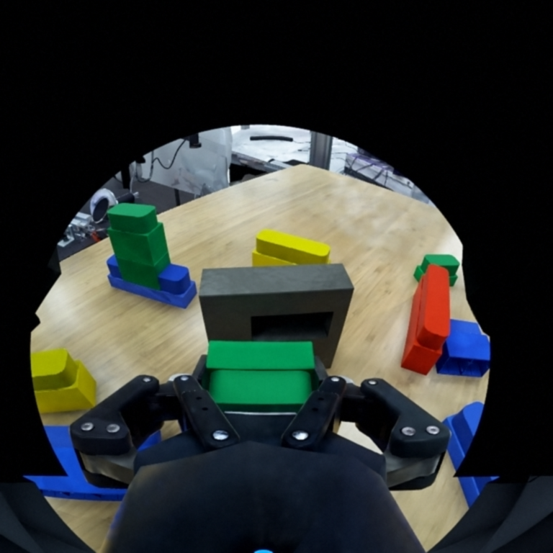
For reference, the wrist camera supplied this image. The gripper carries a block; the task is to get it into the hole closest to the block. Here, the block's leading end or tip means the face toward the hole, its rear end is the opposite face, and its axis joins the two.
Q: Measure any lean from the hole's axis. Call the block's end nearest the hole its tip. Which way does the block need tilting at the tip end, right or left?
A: Left

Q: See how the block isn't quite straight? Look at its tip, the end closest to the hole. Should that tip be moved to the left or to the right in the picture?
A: Left

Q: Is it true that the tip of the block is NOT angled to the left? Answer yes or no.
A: yes

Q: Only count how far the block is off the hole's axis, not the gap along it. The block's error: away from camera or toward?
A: Toward the camera.

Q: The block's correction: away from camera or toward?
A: Away from the camera.

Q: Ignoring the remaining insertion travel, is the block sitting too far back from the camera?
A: No.

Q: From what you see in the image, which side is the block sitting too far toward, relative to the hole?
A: The left

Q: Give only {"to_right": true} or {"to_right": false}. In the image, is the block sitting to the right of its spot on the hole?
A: {"to_right": false}

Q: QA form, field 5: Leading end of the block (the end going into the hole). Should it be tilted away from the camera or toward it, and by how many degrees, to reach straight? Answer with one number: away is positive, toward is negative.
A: 6°
